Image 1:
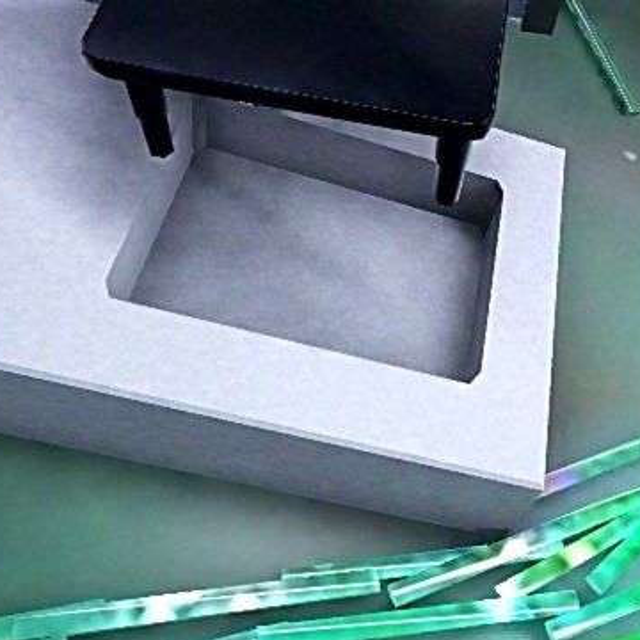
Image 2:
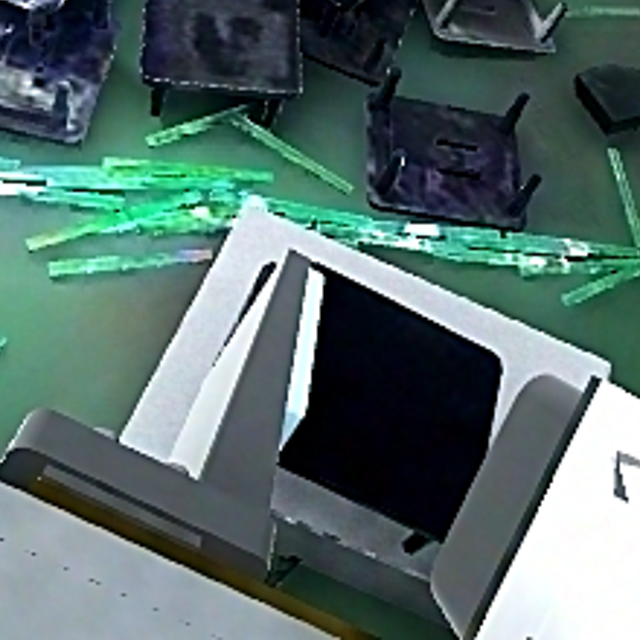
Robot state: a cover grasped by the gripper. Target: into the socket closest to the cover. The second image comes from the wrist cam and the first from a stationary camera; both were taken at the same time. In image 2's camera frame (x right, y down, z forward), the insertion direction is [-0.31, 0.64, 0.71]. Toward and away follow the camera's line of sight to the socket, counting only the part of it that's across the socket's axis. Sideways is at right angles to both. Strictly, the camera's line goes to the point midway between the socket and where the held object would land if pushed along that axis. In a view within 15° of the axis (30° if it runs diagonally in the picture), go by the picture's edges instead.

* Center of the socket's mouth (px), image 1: (329, 229)
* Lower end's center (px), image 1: (327, 96)
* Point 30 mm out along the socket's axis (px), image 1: (365, 37)
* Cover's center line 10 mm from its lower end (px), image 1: (325, 33)
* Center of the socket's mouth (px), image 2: (335, 374)
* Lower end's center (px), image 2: (342, 434)
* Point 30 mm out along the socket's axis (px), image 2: (377, 299)
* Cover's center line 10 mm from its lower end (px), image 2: (364, 411)
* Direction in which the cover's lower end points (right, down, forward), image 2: [-0.44, 0.62, 0.65]
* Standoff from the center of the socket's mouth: 8 mm
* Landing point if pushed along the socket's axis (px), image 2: (331, 451)
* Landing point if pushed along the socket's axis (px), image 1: (320, 142)
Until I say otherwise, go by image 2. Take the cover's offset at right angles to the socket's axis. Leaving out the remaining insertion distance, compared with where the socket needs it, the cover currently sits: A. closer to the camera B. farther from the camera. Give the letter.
A
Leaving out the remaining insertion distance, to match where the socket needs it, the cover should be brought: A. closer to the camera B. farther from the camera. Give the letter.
B
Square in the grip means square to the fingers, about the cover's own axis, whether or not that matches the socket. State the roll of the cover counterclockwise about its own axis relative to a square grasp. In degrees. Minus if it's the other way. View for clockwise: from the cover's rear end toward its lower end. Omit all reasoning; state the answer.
-0.9
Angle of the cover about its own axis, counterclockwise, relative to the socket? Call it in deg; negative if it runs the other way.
+1.5
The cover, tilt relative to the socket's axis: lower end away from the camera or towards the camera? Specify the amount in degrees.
5.0 deg towards
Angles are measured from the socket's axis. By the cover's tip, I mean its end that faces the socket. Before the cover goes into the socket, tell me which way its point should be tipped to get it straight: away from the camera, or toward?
Away
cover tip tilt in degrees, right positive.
-6.6
